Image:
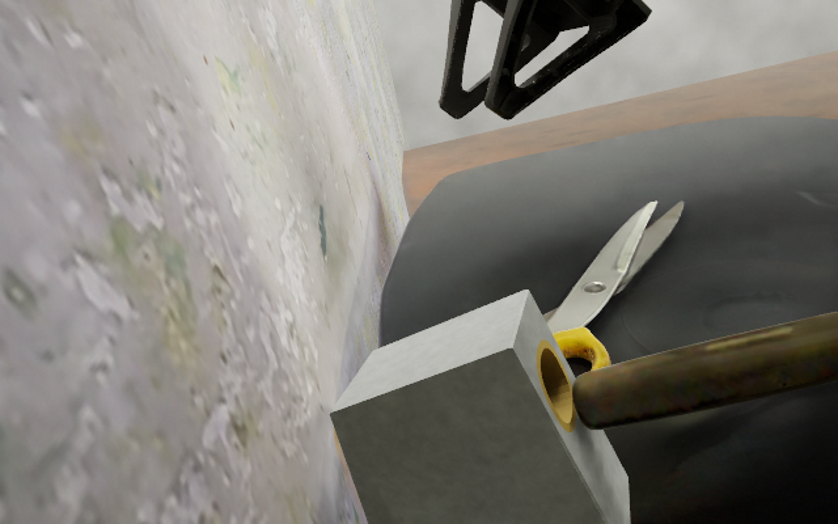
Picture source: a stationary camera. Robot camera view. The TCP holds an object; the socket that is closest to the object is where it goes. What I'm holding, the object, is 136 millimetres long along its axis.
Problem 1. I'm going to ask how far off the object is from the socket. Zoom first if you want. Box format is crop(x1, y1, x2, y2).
crop(458, 144, 838, 524)
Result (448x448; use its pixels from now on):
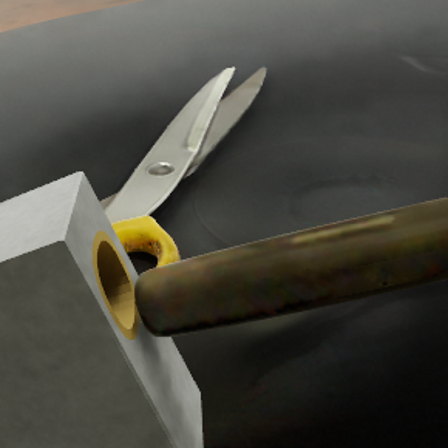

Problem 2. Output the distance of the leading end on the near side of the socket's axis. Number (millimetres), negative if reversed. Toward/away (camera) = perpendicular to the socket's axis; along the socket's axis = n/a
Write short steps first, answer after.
Leading end at (140,306), socket at (116,283)
Gap along the axis ≈ 1.8 mm
Pushed straight in, it lands at (130,309)
Its miss has a component of 4.7 px to the far side
Scale that way ≈ 1.58 px/mm
Offset = 4.7 / 1.58 = 3.0 mm
Answer: -3.0

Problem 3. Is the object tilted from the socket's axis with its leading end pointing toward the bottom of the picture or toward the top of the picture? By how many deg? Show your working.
Leading end at (140,306)
30 mm back along its center line: (320,266)
If it were straight, that would be at (315,252)
The difference has a component of 14.4 px toward the bottom of the picture
At about 6.54 px/mm, that's 14.4 / 6.54 = 2.2 mm
Its rear end leans asin(2.2 / 30) = 4° that way, so its leading end points toward the top of the picture
Answer: Up, 4°
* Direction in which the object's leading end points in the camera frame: [-0.87, 0.31, 0.40]
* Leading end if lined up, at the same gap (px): (126,280)
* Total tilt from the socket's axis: 5°
